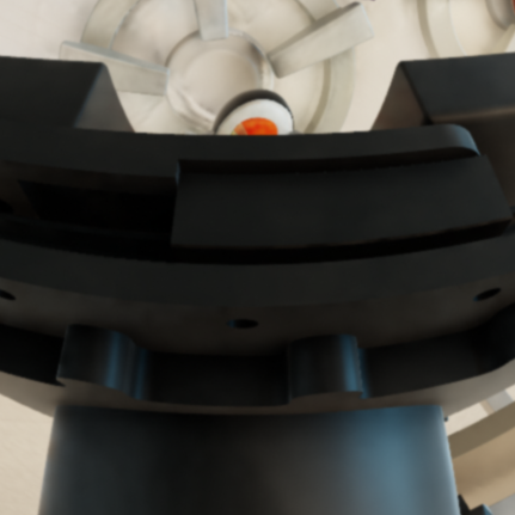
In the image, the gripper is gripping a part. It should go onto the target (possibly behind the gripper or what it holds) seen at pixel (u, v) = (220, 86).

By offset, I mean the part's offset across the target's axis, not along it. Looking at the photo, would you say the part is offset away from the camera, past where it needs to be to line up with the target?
Yes
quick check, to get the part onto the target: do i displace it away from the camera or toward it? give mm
toward the camera, 11.3 mm
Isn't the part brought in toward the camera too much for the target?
No
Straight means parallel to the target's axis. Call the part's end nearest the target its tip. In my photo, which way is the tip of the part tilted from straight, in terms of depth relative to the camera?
Away from the camera
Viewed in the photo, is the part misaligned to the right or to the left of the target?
Right
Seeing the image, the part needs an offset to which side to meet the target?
The left
